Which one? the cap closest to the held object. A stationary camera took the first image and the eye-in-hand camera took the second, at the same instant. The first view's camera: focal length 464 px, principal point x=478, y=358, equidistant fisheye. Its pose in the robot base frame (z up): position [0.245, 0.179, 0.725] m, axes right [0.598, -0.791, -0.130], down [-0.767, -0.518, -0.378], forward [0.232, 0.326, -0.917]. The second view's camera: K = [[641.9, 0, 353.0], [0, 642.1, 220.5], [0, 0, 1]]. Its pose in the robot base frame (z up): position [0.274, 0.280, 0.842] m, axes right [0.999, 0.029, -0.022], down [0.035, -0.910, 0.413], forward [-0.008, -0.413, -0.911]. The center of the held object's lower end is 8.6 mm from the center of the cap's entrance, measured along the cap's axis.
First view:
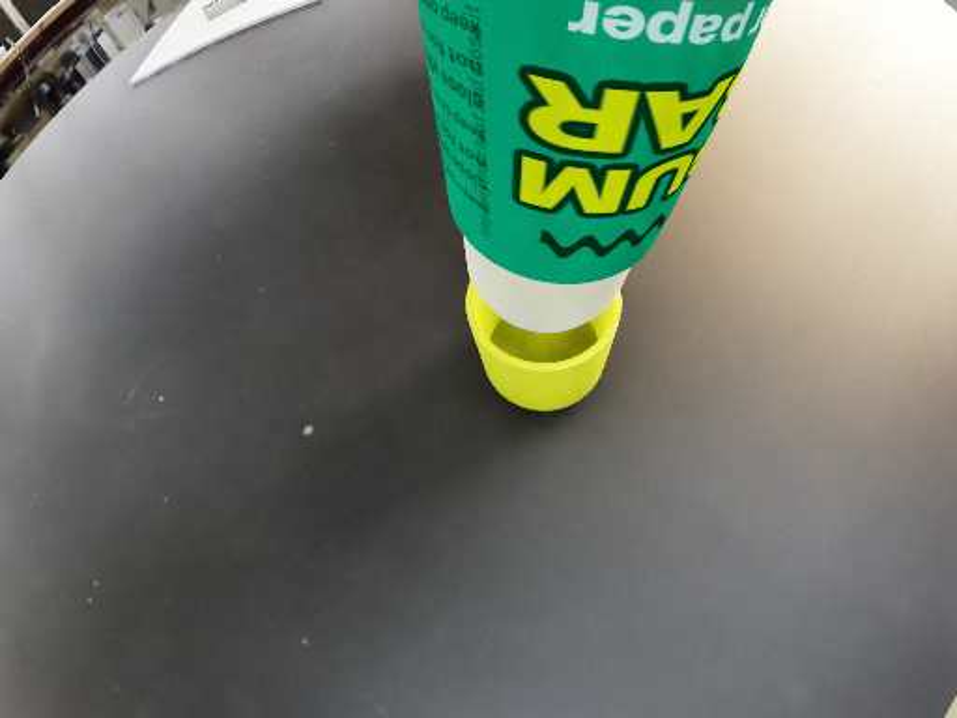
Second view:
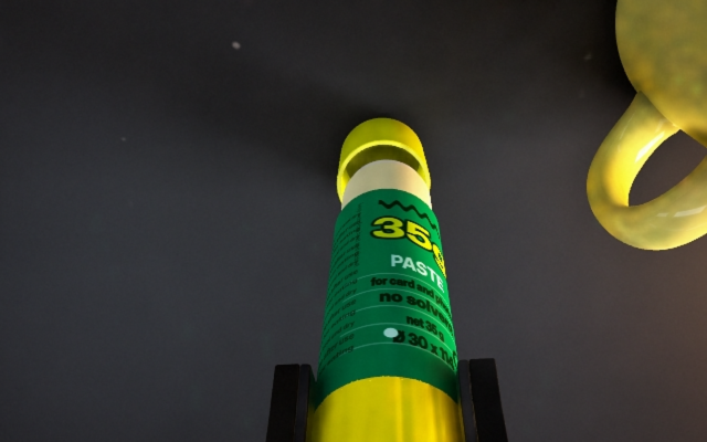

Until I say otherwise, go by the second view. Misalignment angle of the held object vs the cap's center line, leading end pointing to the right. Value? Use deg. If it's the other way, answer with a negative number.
+1

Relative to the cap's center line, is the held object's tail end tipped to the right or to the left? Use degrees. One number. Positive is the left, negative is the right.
+1

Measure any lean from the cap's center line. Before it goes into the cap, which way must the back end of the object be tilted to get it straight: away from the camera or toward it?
The back end must be tilted 7° toward the camera.

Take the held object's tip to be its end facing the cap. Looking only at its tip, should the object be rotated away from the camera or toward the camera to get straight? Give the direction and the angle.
Away from the camera, 7°
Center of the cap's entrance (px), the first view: x=543, y=297
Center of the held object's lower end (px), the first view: x=544, y=270
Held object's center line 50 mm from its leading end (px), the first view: x=584, y=20
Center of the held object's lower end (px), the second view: x=386, y=194
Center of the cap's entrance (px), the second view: x=383, y=185
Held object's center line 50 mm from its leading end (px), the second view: x=387, y=291
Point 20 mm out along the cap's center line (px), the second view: x=384, y=209
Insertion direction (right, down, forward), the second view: [0.02, -0.41, 0.91]
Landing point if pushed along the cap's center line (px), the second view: x=385, y=184
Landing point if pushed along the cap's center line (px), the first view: x=544, y=294
